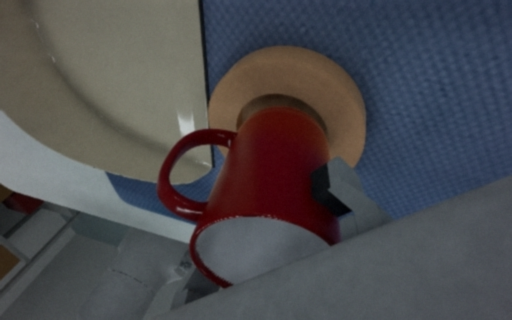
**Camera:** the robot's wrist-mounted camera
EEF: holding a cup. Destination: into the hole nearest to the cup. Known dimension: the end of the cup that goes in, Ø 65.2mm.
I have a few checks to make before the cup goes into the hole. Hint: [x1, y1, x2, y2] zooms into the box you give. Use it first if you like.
[150, 0, 440, 290]
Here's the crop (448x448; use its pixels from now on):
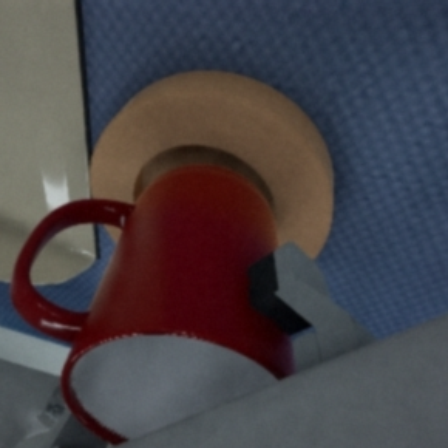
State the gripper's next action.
Tilt the cup's back end 7.8° to the left and 6.3° further from the camera, pivoting on its leading end. Shift the cup 2.6 mm to the left. Then guide it straight in.
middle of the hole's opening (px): (201, 211)
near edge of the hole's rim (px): (225, 151)
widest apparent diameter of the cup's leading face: 133 px
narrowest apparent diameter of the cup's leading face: 109 px
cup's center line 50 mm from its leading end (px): (191, 299)
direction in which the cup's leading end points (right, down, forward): [0.15, -0.62, 0.77]
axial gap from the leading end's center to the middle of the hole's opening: 8.6 mm
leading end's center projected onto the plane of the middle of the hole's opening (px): (207, 211)
